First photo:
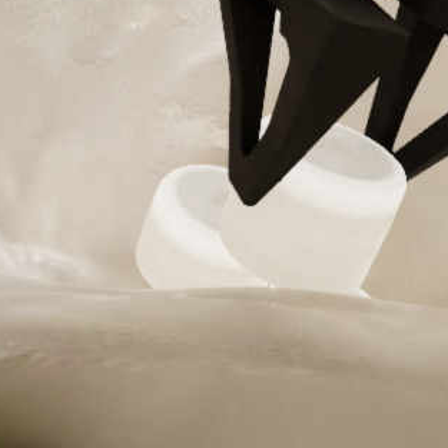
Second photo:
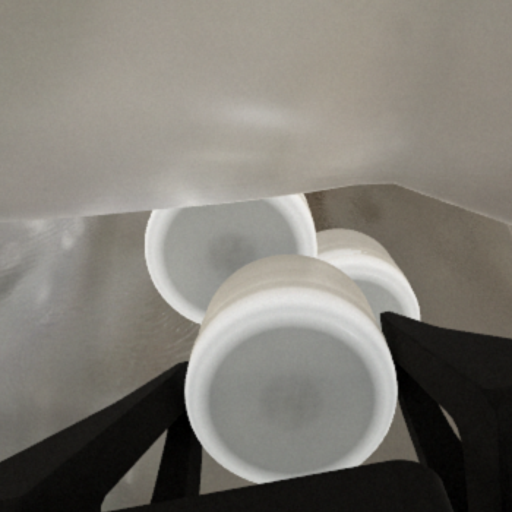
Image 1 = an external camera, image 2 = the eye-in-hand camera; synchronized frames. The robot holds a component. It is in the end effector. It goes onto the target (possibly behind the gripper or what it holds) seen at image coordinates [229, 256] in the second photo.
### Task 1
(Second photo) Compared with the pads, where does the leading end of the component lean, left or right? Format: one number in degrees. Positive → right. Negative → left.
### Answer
-1
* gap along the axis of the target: 3.0 mm
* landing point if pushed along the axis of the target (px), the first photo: [289, 251]
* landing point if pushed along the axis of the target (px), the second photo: [288, 332]
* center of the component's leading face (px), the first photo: [293, 245]
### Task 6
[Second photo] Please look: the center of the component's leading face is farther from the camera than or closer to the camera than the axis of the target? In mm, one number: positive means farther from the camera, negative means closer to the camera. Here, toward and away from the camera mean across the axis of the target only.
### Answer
+24.7
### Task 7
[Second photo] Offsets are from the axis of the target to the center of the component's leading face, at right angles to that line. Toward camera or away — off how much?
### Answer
24.7 mm away from the camera.
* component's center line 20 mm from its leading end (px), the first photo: [312, 197]
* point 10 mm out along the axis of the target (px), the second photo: [227, 268]
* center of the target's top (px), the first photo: [227, 200]
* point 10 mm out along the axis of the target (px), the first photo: [236, 179]
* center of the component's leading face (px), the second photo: [289, 337]
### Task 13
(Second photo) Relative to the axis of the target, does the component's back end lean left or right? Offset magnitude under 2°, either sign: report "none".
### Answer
none
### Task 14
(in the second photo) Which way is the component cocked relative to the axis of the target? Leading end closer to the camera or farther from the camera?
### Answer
farther
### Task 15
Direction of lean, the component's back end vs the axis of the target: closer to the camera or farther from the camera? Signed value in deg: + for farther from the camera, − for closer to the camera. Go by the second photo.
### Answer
-4
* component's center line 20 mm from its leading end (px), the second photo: [290, 366]
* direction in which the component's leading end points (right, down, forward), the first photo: [-0.31, 0.85, 0.43]
